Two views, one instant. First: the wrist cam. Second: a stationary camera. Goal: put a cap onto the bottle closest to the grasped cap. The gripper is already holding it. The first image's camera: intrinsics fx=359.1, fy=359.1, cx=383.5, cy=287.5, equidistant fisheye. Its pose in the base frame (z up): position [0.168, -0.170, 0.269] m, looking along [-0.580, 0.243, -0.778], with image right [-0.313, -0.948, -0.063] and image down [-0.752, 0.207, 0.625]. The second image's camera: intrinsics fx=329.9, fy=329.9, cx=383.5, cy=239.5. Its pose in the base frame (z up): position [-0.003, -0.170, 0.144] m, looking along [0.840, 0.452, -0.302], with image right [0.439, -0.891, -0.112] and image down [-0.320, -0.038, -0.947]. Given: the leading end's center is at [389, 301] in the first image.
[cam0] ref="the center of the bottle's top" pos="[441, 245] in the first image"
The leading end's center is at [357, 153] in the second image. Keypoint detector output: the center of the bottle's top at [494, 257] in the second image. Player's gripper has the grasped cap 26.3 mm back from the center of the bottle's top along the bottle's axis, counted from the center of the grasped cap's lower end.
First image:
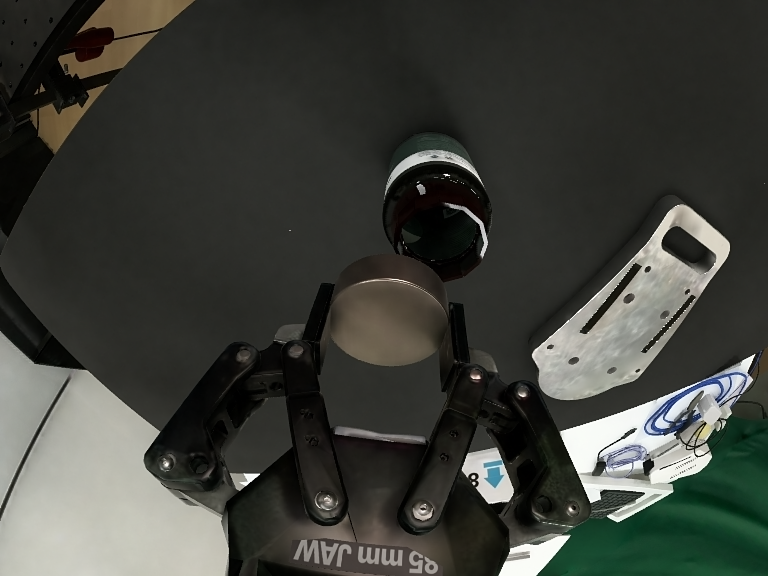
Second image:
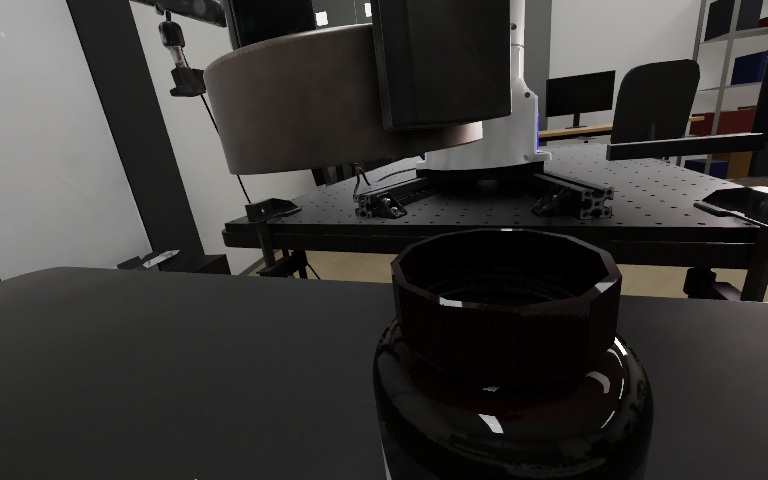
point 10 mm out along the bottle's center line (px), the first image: [442, 256]
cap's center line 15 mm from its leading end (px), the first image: [387, 323]
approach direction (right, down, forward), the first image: [0.06, -0.63, 0.78]
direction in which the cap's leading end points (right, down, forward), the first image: [0.07, -0.64, 0.77]
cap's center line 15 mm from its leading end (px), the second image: [347, 82]
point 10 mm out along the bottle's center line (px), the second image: [493, 215]
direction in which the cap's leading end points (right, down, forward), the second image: [0.13, 0.94, 0.31]
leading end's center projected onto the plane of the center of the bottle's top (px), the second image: [372, 261]
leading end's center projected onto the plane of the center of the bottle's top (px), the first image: [392, 268]
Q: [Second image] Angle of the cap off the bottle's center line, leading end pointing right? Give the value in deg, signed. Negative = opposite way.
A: 1
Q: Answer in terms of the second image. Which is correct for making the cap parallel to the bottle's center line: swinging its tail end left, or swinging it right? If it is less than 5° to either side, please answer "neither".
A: neither
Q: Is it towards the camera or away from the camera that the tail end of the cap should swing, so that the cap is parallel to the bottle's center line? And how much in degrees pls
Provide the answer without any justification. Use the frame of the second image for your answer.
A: 0°
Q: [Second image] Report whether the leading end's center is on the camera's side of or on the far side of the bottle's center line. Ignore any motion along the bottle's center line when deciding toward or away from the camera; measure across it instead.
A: far side
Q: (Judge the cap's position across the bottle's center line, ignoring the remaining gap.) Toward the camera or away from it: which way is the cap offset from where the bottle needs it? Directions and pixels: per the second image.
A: Away
